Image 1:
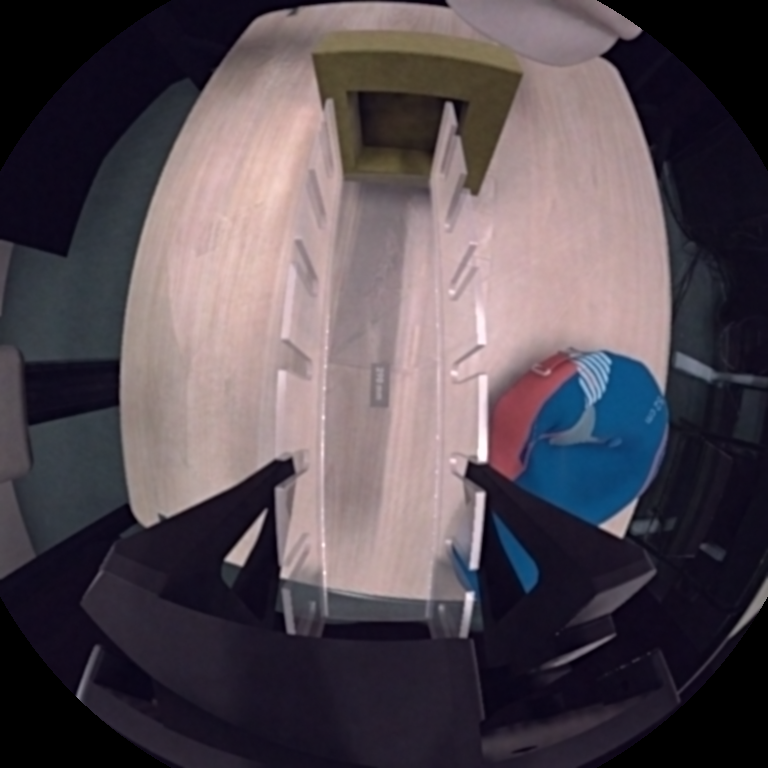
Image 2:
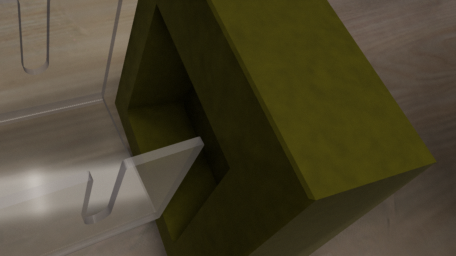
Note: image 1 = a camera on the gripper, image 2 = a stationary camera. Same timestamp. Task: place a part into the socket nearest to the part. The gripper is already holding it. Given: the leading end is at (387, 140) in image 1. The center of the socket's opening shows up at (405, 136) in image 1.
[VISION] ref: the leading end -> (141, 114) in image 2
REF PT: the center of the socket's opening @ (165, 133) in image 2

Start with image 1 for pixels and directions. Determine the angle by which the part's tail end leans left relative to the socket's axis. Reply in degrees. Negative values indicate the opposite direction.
-6

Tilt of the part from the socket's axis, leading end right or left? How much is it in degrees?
6° left
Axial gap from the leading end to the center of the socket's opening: 7 mm
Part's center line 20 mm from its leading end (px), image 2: (91, 127)
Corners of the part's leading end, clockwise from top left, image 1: (327, 98), (451, 102), (433, 179), (339, 176)
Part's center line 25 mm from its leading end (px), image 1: (387, 164)
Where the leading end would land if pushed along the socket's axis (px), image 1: (389, 134)

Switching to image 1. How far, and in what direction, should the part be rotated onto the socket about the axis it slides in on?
2 degrees counterclockwise

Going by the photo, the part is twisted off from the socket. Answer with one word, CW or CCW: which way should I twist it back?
CCW
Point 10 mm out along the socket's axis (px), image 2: (141, 138)
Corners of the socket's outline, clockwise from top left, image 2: (156, 3), (230, 168), (173, 245), (126, 112)

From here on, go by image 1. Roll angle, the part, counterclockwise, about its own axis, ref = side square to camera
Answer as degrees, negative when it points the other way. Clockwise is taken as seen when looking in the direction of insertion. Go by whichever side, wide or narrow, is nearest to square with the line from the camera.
0
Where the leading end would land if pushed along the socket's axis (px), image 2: (157, 111)
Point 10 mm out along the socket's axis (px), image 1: (403, 145)
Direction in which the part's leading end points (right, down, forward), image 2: [0.82, -0.25, 0.52]

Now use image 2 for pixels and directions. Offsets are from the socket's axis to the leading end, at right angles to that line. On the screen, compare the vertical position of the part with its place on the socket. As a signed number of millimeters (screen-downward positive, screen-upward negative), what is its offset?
-9 mm

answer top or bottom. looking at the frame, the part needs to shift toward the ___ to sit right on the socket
bottom
